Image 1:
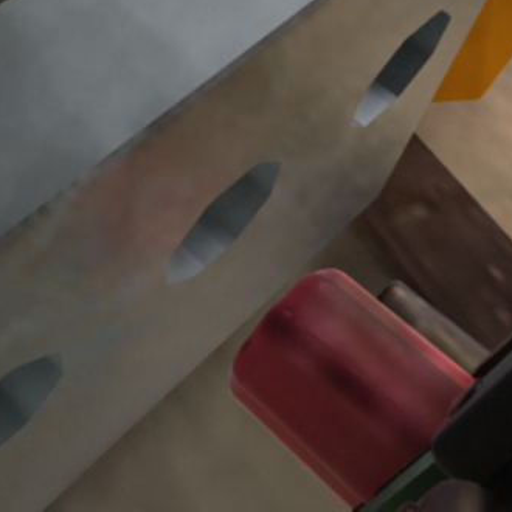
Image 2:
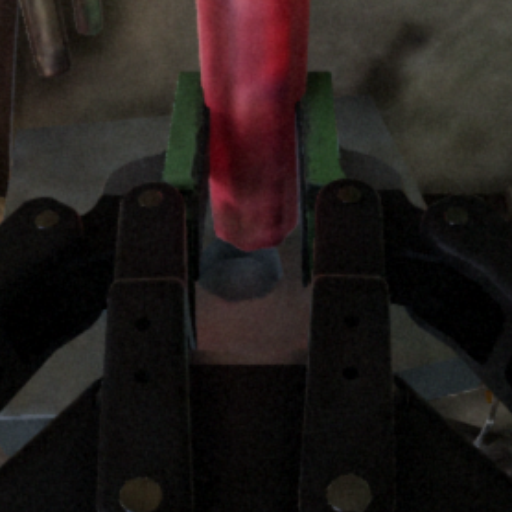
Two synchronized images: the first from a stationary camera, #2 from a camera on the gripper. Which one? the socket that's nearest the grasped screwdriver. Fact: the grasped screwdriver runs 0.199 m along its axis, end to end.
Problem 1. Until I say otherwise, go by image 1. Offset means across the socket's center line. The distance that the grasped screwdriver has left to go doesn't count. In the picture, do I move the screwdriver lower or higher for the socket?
Move it higher in the picture.
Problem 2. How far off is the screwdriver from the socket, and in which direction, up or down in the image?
6 mm down
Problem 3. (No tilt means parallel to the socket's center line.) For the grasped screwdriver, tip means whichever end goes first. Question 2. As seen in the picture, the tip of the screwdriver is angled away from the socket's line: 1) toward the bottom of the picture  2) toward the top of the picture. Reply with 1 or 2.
1
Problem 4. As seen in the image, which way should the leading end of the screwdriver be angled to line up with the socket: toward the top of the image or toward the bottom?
top
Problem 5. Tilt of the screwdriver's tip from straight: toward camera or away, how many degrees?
Away, 2°
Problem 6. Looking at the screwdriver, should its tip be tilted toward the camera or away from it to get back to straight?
toward
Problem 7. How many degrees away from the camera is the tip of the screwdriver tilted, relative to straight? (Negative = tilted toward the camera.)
2°
